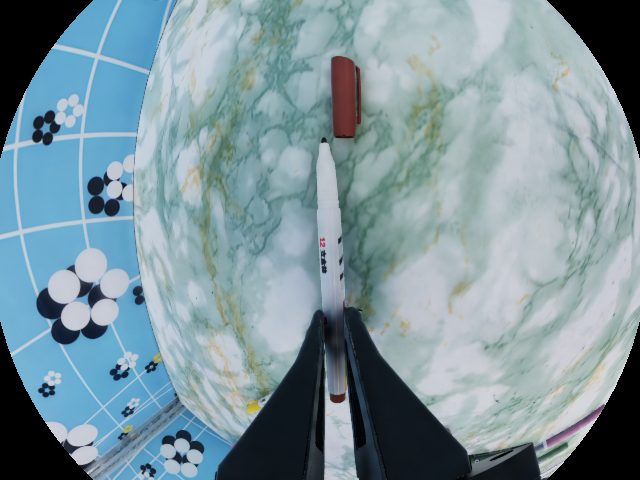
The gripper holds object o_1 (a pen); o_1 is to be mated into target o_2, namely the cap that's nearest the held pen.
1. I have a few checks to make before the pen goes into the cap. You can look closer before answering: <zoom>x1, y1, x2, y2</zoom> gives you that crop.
<zoom>260, 100, 380, 220</zoom>
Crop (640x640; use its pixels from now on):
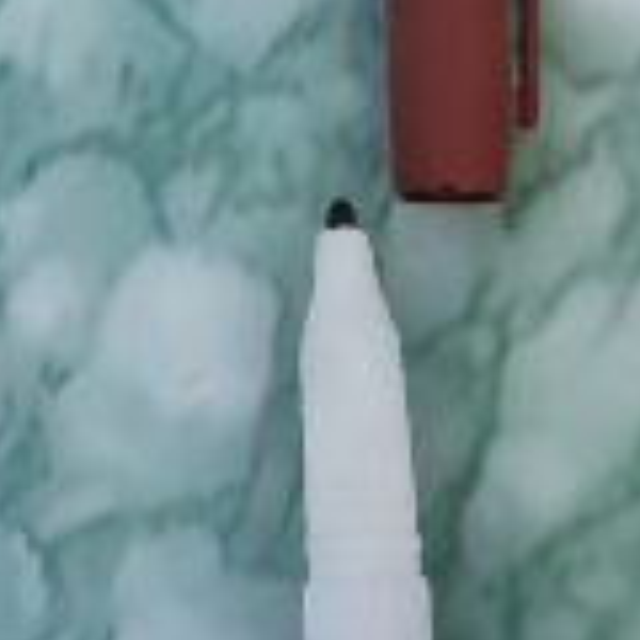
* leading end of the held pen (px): (339,199)
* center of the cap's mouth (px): (450,197)
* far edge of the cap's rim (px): (448,204)
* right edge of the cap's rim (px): (503,198)
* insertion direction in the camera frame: [-0.01, -0.96, -0.30]
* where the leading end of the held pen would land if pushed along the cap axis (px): (339,186)
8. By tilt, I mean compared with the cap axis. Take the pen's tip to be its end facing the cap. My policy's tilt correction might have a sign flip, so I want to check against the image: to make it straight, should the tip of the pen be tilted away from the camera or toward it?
The tip should be tilted toward the camera.
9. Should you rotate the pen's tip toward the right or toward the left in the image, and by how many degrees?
Toward the right, 4°
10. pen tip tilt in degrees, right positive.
-4
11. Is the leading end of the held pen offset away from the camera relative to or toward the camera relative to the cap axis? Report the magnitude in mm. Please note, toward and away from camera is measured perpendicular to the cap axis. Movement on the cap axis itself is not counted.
Can't tell exactly from this view: somewhere between 12.0 mm toward and 2.0 mm away. A closer look or another angle would help.
